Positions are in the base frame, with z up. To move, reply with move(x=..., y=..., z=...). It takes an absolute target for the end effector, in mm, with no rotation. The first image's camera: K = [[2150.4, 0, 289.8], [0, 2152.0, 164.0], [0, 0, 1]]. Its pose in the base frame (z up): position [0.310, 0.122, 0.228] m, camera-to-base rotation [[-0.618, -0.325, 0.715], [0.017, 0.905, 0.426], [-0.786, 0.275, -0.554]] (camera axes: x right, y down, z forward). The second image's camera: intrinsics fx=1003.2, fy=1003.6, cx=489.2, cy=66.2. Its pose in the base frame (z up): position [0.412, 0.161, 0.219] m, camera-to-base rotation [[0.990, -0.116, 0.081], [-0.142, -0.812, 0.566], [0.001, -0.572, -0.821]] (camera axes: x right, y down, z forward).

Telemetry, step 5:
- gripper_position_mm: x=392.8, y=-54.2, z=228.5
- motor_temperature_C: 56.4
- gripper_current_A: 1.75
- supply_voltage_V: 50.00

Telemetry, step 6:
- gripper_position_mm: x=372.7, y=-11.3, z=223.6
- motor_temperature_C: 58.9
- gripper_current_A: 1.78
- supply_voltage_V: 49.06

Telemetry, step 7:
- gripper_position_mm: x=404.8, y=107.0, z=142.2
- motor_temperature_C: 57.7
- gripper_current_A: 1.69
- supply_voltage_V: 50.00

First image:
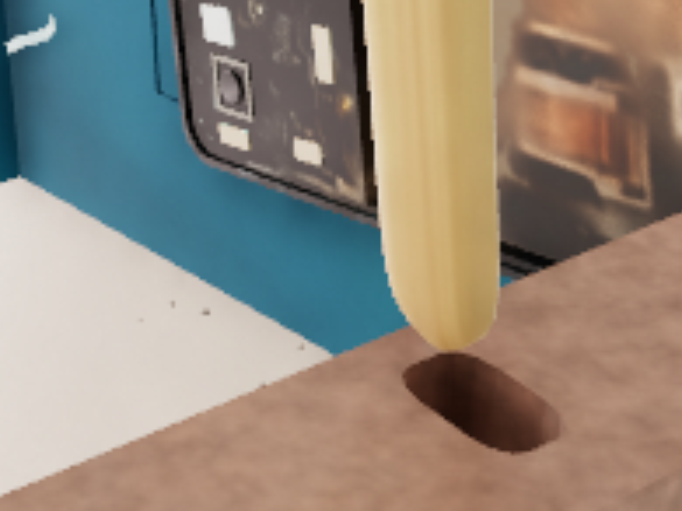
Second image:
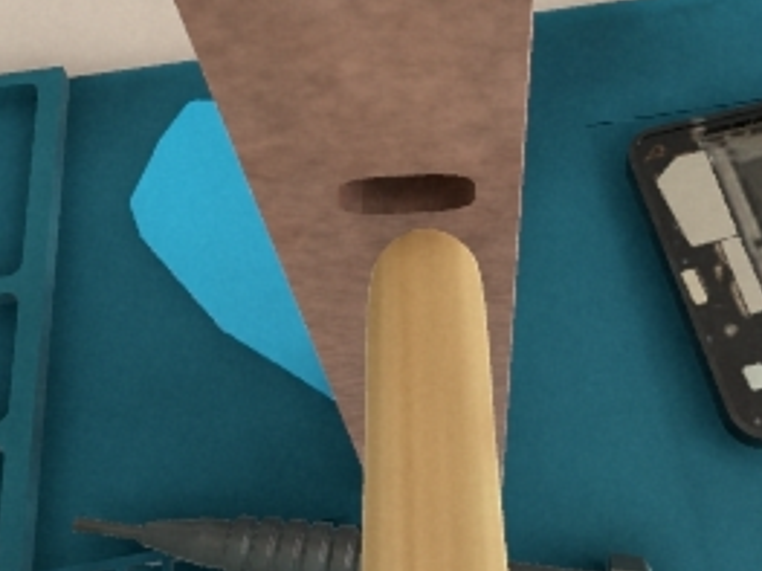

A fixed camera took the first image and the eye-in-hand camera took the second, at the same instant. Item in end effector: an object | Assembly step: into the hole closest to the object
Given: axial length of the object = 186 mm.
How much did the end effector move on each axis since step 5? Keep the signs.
x=12.0, y=161.2, z=-86.3
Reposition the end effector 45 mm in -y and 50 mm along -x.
move(x=354.8, y=62.0, z=142.2)
